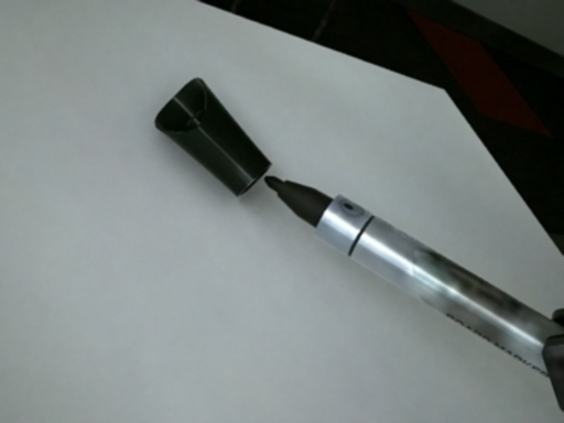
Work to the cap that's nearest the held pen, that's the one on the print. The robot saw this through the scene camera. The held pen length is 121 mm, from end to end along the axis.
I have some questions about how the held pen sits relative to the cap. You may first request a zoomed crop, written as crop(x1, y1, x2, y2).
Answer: crop(230, 130, 350, 250)
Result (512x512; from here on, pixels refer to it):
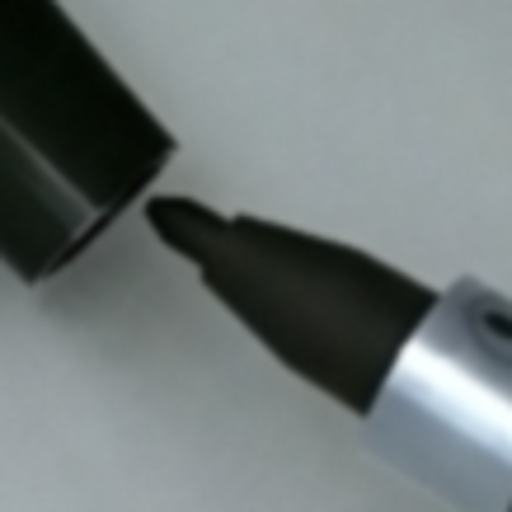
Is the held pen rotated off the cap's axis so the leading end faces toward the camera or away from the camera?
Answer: Away
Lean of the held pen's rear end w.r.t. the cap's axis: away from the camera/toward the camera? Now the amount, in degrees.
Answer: 11 degrees toward
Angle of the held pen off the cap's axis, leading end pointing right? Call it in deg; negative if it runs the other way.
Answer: -14
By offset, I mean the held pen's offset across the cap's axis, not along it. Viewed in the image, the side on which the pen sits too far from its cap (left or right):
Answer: Right
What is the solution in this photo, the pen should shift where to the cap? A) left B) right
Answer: A
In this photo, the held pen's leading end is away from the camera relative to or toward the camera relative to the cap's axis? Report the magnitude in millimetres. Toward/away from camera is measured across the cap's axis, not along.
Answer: Hard to tell from this view: probably between 5.0 mm toward and 15.0 mm away. A closer look or another angle would help.
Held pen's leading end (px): [146, 202]
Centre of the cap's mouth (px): [105, 217]
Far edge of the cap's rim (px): [110, 221]
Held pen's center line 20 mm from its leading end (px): [371, 337]
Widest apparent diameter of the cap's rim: 181 px
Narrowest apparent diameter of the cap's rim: 14 px
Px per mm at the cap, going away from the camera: 1.0
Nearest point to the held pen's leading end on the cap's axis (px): [116, 229]
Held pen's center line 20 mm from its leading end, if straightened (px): [331, 393]
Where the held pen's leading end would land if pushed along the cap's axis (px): [134, 190]
